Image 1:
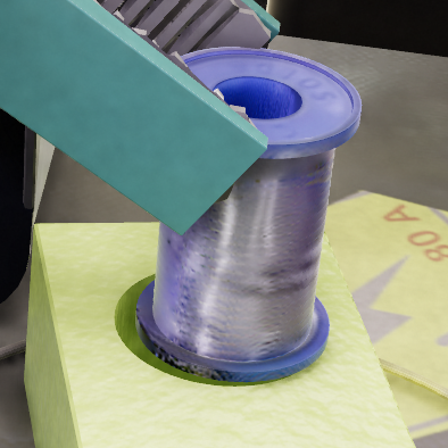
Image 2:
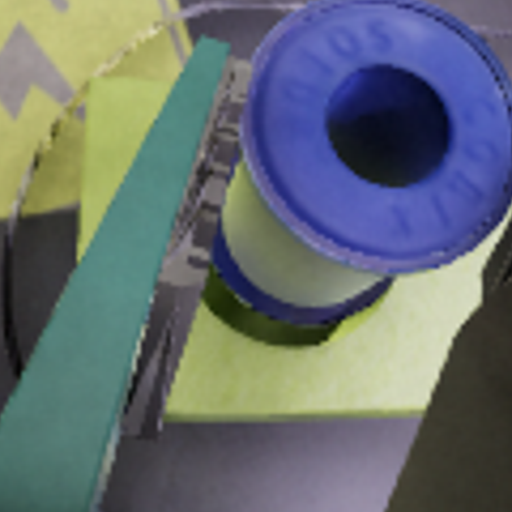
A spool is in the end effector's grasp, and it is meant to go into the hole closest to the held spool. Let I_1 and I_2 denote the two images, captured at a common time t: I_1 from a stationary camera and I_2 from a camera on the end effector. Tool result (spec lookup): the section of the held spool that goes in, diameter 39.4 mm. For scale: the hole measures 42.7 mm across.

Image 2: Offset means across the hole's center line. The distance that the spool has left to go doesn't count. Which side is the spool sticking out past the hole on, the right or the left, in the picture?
right
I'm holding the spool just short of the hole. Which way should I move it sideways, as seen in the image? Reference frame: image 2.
Left.
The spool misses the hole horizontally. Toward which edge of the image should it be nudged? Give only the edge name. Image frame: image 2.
left
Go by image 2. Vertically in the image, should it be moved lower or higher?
Lower
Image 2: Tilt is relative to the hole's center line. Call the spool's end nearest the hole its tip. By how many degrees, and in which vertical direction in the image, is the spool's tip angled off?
2° up
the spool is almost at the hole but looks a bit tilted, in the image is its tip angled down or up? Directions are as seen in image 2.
its tip is angled up.
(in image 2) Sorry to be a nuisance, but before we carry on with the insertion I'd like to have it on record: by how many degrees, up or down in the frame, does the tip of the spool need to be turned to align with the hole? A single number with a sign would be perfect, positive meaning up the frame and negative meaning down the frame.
-2°
